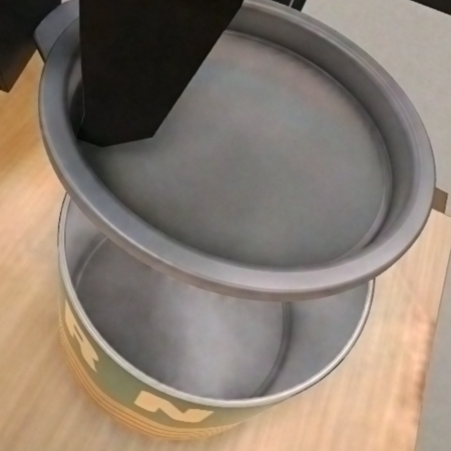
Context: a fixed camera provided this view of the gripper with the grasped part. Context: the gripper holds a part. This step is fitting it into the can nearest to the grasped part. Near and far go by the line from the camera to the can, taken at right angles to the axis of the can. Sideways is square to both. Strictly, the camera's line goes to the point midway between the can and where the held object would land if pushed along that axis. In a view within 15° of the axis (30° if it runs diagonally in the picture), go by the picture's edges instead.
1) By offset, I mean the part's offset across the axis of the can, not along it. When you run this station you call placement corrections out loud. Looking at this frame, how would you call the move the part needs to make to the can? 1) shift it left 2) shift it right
2
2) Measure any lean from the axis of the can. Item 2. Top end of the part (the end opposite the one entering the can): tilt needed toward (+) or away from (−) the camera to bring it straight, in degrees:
6°
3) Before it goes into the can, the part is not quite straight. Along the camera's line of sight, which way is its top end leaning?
Away from the camera
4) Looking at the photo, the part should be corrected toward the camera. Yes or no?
Yes
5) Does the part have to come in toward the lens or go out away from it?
in
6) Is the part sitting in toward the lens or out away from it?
out
